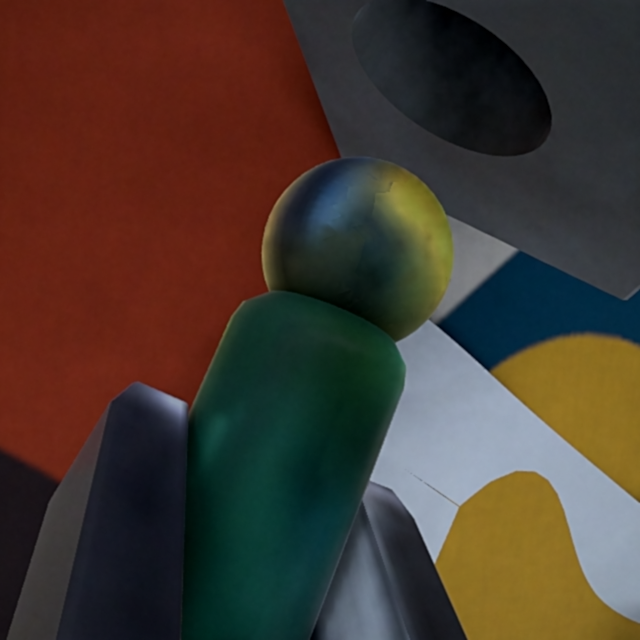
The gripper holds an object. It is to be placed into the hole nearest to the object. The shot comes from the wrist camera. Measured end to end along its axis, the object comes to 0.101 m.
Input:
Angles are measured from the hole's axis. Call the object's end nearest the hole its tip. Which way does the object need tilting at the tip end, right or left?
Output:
Right
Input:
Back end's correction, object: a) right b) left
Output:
b
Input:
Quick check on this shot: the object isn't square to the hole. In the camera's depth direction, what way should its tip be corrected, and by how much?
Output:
Toward the camera, 6.1°
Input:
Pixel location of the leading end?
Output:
[391, 172]
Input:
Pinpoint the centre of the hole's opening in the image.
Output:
[446, 86]
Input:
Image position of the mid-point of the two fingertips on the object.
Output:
[248, 490]
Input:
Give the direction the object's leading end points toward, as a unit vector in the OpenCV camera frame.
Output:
[0.37, -0.91, 0.17]
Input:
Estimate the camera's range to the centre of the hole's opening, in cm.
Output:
9.1 cm
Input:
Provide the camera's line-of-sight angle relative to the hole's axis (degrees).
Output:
61.4°
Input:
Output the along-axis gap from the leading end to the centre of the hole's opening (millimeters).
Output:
14.7 mm
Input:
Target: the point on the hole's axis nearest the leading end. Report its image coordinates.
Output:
[393, 172]
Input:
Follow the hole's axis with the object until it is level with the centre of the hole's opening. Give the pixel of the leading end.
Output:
[444, 86]
